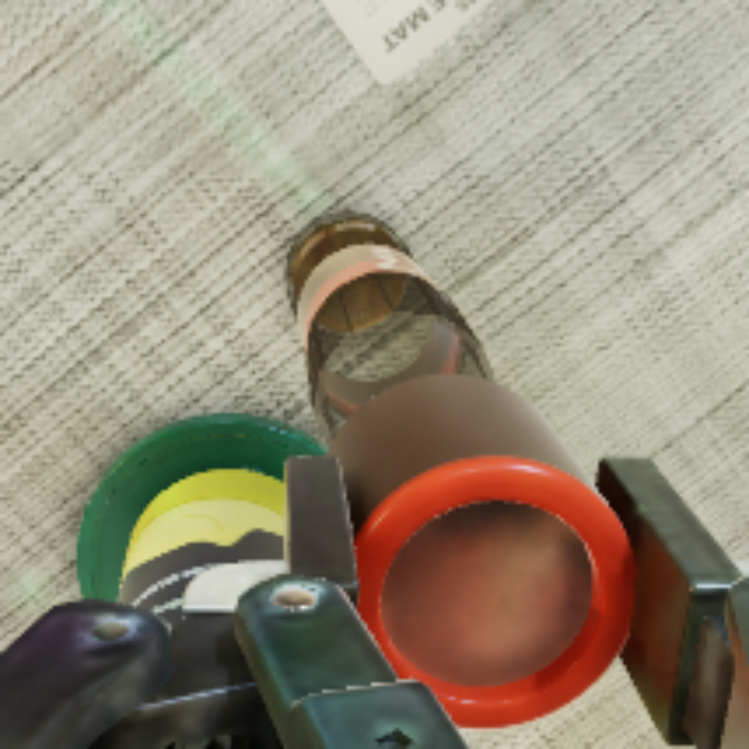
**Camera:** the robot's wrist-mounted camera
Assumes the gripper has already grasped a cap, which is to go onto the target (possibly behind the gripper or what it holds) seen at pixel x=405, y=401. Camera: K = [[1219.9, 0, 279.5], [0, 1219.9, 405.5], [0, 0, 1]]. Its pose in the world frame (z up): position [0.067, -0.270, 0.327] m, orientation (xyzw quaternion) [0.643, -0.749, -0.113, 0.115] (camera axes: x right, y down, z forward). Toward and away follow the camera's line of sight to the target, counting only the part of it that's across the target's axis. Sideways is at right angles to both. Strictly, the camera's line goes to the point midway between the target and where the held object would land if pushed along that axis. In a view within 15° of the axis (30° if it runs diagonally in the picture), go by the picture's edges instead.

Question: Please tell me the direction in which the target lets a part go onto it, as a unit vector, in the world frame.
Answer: [0.00, 0.00, -1.00]
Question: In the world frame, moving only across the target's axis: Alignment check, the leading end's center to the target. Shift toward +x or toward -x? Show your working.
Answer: Move to the right ≈ -0.1 mm, along [0.24, -0.97, 0.00]
Move away from the viewer ≈ -4.3 mm, along [-0.97, -0.24, 0.00]
x: -0.1 × 0.24 + -4.3 × -0.97 = 4.1 mm
So: +x
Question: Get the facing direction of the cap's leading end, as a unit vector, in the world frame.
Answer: [0.00, -0.01, -1.00]
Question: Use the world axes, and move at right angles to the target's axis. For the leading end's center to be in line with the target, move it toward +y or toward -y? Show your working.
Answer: Move to the right ≈ -0.1 mm, along [0.24, -0.97, 0.00]
Move away from the viewer ≈ -4.3 mm, along [-0.97, -0.24, 0.00]
y: -0.1 × -0.97 + -4.3 × -0.24 = 1.1 mm
So: +y
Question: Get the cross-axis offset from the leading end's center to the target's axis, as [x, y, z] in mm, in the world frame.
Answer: [4.2, 1.1, 0.0]
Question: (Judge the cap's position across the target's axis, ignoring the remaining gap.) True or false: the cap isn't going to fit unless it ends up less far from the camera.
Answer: True
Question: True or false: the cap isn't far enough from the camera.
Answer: False
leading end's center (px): [442, 493]
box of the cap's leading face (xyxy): [317, 372, 566, 607]
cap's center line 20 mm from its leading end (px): [462, 549]
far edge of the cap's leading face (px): [484, 598]
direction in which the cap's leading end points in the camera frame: [-0.01, -0.32, 0.95]
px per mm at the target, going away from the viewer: 5.3
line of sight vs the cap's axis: 24°
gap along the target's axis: 33.0 mm
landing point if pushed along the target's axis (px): [414, 422]
